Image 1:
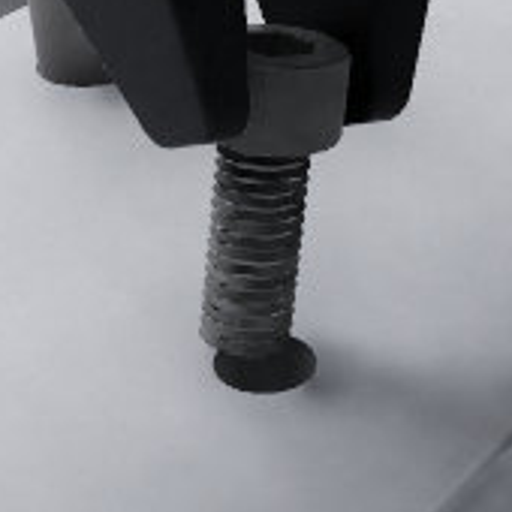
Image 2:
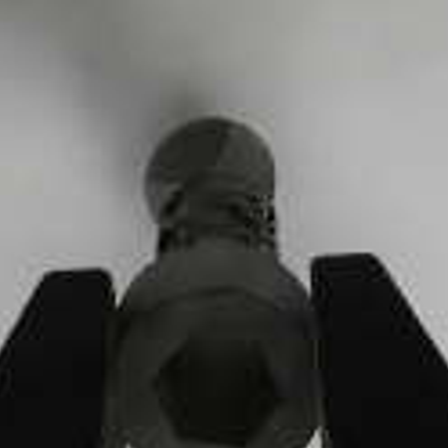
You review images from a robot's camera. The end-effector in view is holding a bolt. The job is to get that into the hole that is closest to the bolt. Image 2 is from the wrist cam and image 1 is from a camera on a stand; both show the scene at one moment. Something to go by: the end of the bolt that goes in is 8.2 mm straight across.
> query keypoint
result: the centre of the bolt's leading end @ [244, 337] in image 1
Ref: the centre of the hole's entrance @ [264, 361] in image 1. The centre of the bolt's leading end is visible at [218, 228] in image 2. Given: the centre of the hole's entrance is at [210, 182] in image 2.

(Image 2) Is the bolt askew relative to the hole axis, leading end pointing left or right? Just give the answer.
right
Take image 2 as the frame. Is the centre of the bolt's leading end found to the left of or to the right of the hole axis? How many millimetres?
0 mm
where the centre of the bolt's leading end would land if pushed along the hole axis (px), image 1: [245, 346]
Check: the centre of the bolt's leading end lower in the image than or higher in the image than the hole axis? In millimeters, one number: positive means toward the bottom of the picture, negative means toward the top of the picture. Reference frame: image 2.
+3
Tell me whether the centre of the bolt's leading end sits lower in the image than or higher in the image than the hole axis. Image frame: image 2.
lower
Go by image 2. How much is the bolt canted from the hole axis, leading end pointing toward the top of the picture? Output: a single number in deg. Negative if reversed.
+1.2
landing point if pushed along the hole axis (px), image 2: [215, 223]
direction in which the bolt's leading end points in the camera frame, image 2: [0.06, -0.18, 0.98]
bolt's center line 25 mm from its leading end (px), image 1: [270, 79]
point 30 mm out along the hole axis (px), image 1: [231, 60]
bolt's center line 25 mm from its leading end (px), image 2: [216, 369]
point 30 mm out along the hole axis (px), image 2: [320, 336]
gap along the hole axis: 1 mm
